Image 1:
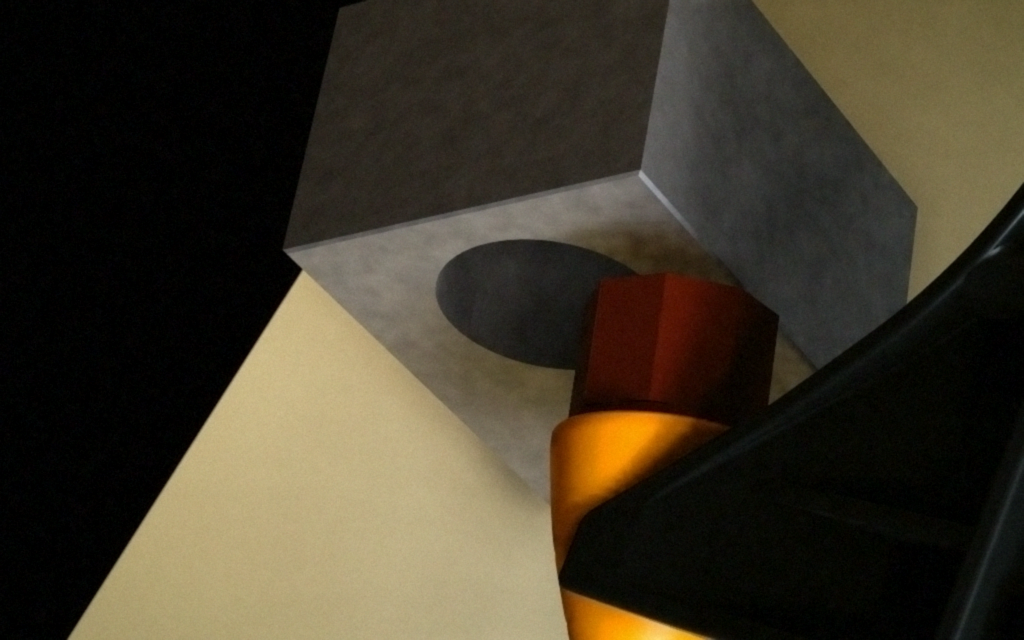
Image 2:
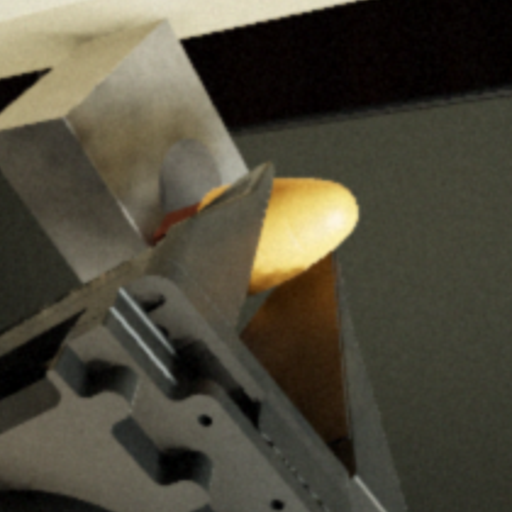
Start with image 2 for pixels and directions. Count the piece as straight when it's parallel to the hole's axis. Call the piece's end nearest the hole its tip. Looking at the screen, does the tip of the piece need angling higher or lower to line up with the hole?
Higher
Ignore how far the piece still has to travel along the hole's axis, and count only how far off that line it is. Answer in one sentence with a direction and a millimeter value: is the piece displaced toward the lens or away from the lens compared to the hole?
It is displaced 19 mm toward the lens.
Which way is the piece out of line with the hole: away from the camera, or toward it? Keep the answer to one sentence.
It is out of line toward the camera.
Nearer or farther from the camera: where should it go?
farther
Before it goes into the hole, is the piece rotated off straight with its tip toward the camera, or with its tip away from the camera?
It's rotated with its tip away from the camera.
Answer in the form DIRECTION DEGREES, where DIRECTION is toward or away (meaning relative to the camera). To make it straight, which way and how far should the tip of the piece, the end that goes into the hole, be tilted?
toward 4
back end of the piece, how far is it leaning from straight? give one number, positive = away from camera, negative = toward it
-4°
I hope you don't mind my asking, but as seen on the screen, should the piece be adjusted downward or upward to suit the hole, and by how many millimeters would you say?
Upward, 25 mm
